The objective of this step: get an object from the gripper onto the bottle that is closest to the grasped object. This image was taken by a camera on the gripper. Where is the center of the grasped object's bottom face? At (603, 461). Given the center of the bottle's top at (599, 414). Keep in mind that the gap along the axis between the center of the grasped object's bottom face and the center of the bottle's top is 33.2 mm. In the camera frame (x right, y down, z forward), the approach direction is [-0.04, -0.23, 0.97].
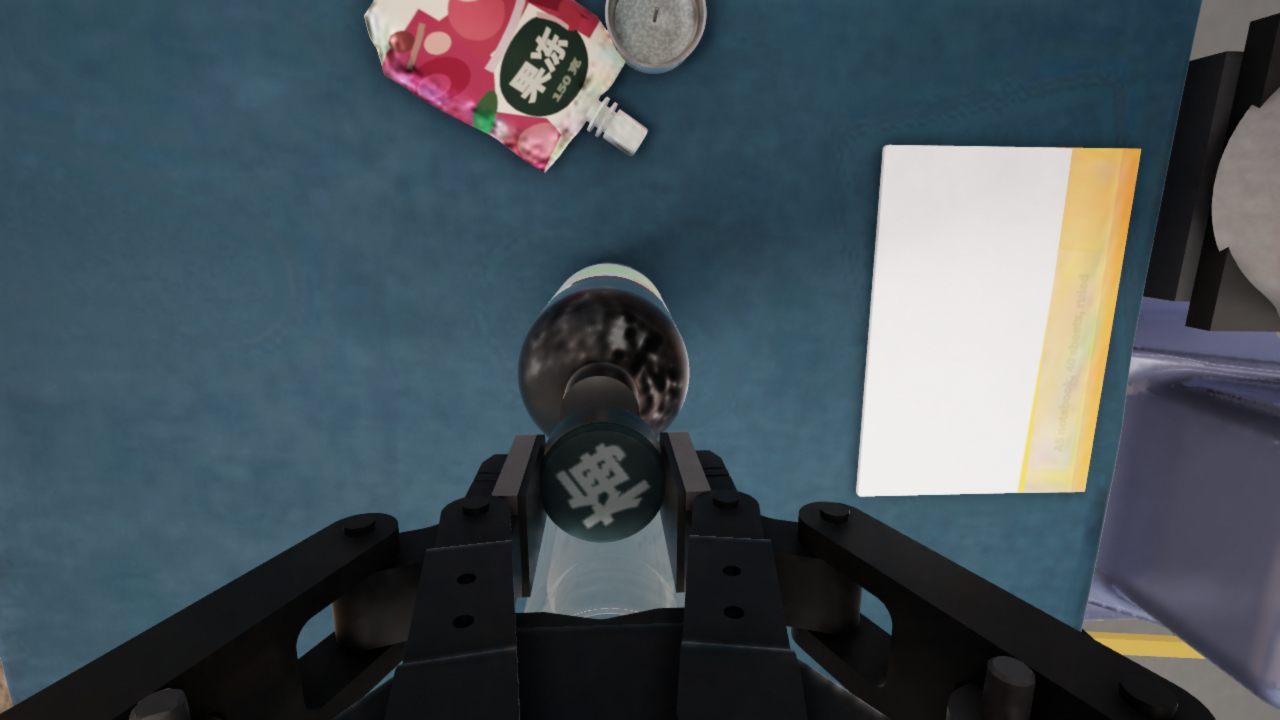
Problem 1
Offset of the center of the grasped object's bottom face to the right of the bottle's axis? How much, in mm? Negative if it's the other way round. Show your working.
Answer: Leading end at (603, 461), bottle at (599, 414)
Gap along the axis ≈ 33.2 mm
Pushed straight on, it lands at (605, 419)
Its miss has a component of 5.8 px to the right
Scale that way ≈ 3.31 px/mm
Offset = 5.8 / 3.31 = 1.8 mm
Final answer: 1.8

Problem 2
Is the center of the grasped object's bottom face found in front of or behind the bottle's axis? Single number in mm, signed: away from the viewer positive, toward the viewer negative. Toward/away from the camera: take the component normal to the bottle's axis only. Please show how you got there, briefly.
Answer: Leading end at (603, 461), bottle at (599, 414)
Gap along the axis ≈ 33.2 mm
Pushed straight on, it lands at (605, 419)
Its miss has a component of 4.5 px away from the viewer
Scale that way ≈ 3.15 px/mm
Offset = 4.5 / 3.15 = 1.4 mm
Final answer: 1.4

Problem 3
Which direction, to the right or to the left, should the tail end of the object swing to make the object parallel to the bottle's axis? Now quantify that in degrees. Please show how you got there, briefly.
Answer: Leading end at (603, 461)
10 mm back along its center line: (602, 477)
If it were straight, that would be at (602, 477)
The difference has a component of 0.8 px to the right
At about 4.24 px/mm, that's 0.8 / 4.24 = 0.2 mm
Its tail end leans asin(0.2 / 10) = 1° that way, so its leading end points to the left
Final answer: left, 1 deg

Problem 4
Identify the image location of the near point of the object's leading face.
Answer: (607, 404)
